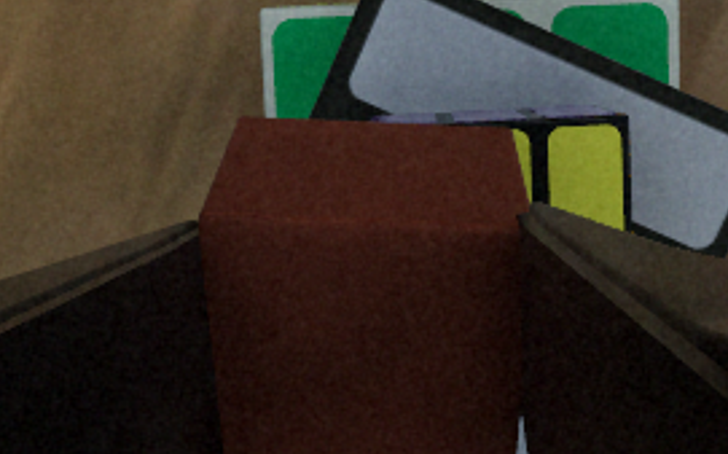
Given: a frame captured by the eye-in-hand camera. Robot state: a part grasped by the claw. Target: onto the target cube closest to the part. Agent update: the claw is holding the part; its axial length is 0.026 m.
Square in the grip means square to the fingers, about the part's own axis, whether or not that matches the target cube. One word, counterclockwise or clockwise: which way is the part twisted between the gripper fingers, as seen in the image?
clockwise
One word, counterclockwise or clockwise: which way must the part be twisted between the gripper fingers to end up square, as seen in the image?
counterclockwise
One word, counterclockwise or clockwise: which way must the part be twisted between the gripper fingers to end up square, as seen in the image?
counterclockwise
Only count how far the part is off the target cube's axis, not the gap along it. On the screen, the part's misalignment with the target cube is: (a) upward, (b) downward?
(a) upward
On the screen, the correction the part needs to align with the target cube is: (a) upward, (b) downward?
(b) downward
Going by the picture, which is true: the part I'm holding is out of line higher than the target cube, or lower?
higher
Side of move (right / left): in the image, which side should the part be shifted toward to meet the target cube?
Right
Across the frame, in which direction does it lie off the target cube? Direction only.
left
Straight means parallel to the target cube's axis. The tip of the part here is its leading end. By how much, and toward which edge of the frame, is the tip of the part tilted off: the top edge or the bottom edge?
14° toward the top edge
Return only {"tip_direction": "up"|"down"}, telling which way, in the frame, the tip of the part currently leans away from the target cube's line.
{"tip_direction": "up"}
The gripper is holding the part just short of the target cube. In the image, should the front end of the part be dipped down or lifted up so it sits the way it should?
down
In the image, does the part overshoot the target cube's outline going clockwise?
Yes.
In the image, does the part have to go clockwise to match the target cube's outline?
No.
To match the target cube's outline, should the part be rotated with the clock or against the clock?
against
